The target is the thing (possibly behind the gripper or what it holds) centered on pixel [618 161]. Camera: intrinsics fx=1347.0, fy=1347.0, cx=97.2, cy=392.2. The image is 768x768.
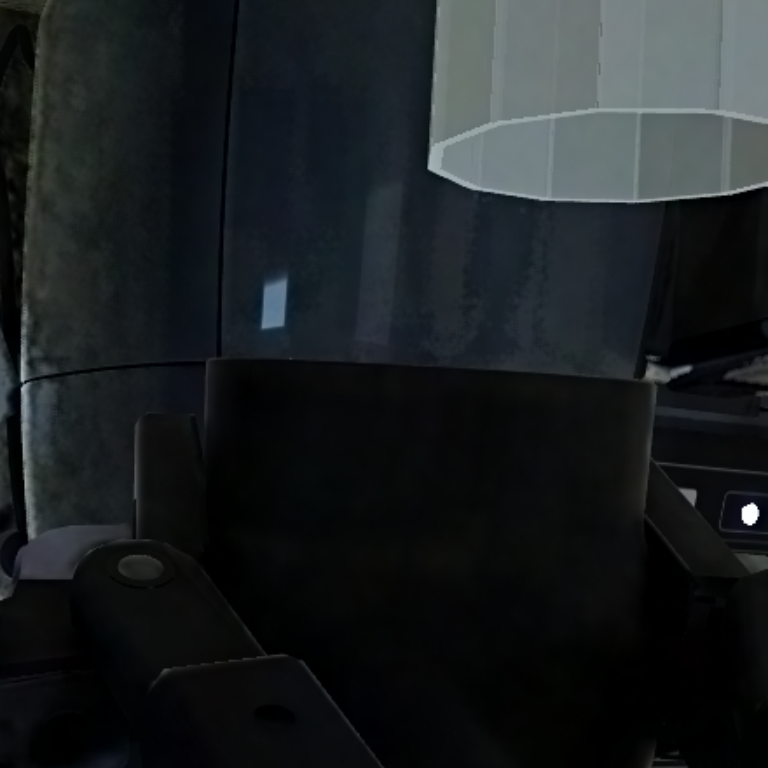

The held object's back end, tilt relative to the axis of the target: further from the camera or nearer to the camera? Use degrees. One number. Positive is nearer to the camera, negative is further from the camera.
-5
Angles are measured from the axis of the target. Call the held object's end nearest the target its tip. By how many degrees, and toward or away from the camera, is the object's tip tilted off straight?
5 degrees, toward the camera.
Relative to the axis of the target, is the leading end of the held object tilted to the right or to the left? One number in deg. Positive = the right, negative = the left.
0
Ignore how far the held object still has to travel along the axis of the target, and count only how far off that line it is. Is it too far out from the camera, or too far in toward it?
Too far in toward the camera, 6.9 mm.
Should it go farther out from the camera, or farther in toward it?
Farther out from the camera, 6.9 mm.
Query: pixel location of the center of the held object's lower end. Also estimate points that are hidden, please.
(424, 368)
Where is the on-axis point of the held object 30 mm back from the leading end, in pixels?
(409, 646)
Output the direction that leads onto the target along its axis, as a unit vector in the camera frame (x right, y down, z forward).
[0.07, -1.00, 0.07]
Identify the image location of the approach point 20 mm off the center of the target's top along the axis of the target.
(610, 342)
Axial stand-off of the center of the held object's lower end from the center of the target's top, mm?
24.4 mm
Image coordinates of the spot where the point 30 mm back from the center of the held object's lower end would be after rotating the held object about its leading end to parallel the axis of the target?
(409, 649)
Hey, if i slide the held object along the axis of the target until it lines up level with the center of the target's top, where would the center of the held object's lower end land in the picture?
(436, 146)
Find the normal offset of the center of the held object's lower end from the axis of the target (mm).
20.3 mm
